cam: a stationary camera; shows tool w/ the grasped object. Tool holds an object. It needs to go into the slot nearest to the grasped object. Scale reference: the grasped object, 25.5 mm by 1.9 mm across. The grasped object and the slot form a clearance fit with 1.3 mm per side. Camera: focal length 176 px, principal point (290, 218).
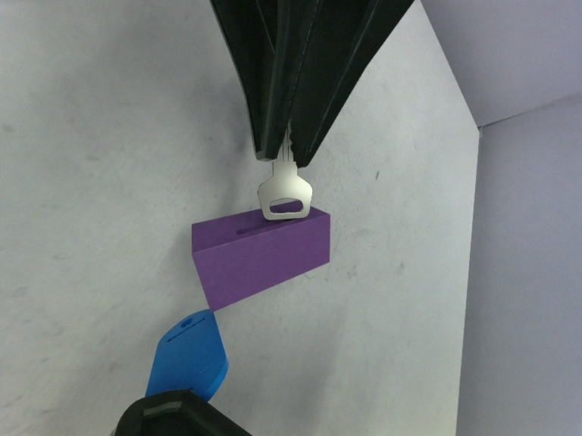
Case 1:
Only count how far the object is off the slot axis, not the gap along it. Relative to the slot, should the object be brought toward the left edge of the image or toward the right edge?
It should be brought toward the left edge.
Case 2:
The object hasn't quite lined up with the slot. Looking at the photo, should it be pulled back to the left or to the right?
It should be pulled back to the left.
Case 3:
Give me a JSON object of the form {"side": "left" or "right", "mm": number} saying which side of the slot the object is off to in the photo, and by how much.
{"side": "right", "mm": 9.1}
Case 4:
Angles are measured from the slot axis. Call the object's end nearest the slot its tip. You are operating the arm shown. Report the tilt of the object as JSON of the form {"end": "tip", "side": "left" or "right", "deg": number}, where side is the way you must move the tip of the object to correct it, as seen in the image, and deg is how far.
{"end": "tip", "side": "right", "deg": 4}
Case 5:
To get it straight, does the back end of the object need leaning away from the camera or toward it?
Toward the camera
